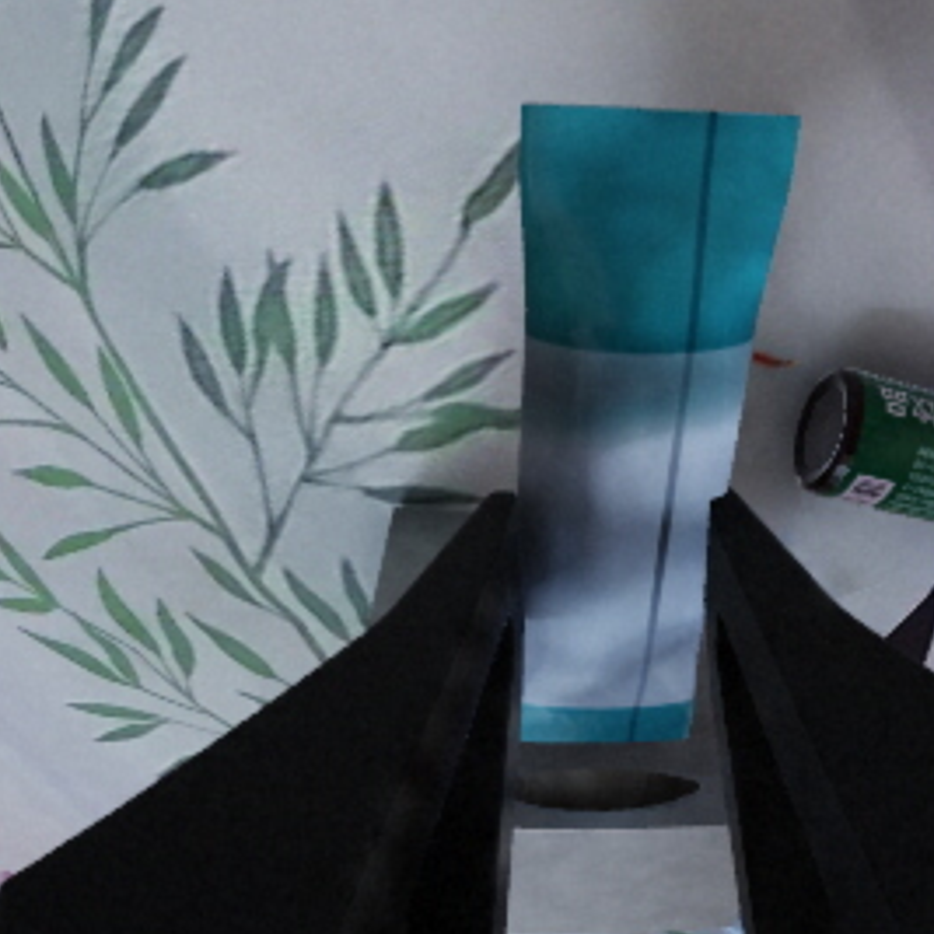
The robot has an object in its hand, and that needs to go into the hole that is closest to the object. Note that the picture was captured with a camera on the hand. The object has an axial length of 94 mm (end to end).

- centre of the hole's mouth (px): [596, 789]
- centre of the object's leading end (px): [598, 740]
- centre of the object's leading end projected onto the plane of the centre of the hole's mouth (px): [595, 774]

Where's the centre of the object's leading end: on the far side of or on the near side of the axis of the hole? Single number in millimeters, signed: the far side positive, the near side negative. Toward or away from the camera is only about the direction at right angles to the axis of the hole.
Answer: 3

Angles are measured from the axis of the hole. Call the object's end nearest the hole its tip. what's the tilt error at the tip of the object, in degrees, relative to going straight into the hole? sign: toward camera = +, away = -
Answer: -5°
